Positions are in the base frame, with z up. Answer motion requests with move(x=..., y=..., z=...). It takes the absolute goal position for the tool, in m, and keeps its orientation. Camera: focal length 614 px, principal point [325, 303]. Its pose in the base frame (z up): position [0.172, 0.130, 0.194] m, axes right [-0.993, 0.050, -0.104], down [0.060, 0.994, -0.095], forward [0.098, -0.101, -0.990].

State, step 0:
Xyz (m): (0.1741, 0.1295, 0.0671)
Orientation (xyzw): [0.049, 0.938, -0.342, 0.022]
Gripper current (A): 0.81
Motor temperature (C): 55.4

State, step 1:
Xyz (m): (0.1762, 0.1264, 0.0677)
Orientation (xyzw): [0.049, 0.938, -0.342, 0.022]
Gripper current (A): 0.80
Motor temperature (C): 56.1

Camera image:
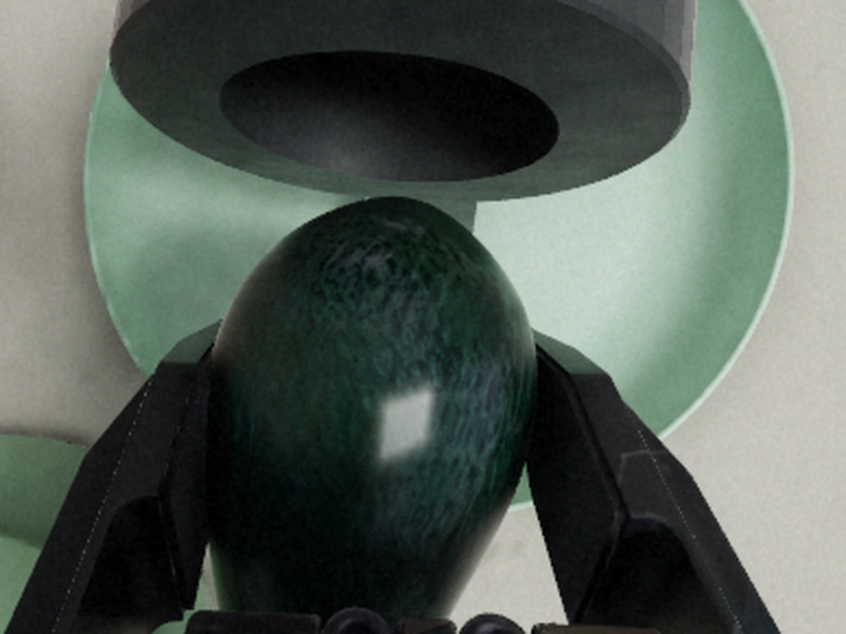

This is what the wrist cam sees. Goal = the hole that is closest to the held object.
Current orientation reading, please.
[0.049, 0.938, -0.342, 0.022]
